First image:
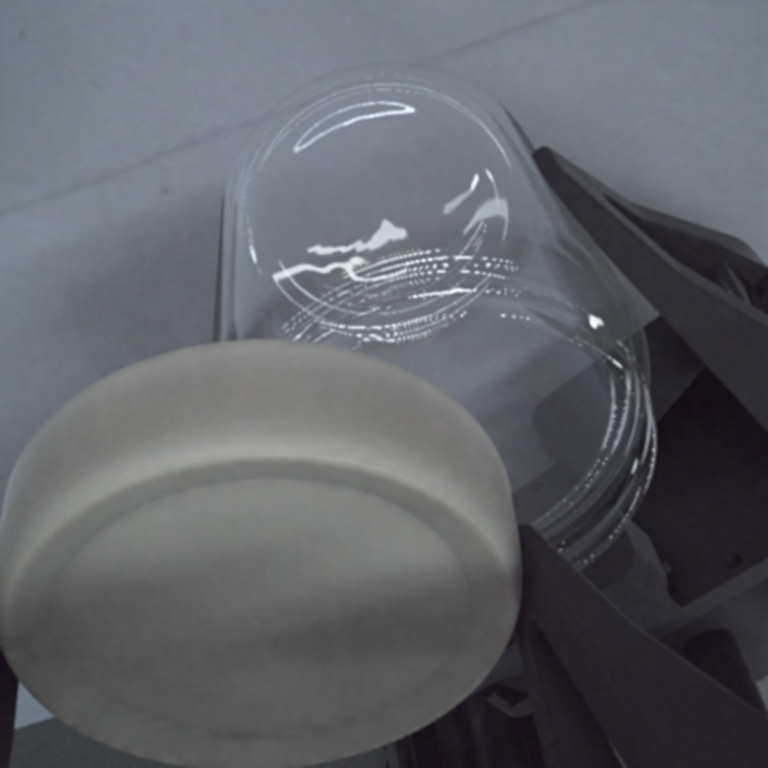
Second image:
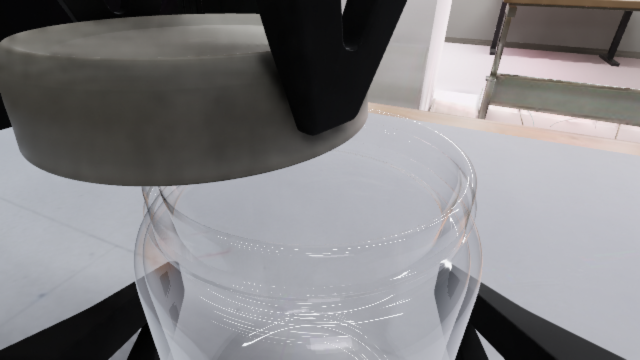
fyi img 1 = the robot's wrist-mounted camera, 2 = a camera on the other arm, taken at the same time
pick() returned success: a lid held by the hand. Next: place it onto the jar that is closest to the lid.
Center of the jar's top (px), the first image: (452, 490)
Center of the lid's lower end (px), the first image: (266, 540)
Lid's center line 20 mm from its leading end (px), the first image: (267, 639)
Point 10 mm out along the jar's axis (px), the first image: (463, 533)
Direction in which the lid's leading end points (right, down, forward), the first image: [-0.10, -0.62, 0.78]
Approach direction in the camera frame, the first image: [-0.12, -0.61, 0.79]
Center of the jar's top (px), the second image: (311, 148)
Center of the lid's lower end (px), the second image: (211, 107)
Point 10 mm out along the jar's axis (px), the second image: (312, 106)
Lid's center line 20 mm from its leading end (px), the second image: (199, 27)
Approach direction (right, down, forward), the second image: [-0.02, 0.87, 0.50]
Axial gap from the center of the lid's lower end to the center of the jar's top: 3.2 mm
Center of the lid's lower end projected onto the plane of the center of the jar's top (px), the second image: (213, 118)
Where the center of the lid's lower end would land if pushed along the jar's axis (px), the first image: (266, 526)
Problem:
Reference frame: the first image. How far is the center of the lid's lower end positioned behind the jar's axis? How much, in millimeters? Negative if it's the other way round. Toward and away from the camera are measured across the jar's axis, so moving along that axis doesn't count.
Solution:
2.1
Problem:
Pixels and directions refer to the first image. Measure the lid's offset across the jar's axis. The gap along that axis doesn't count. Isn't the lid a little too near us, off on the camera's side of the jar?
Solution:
No
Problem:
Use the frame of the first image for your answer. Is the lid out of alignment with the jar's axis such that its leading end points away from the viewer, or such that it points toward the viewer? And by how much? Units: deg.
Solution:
Toward, 1°
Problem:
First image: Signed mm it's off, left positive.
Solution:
32.6 mm
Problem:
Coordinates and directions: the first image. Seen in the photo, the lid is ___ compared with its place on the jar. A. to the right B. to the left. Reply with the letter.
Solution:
B
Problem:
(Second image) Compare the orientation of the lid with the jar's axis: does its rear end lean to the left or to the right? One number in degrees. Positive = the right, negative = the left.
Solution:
-1
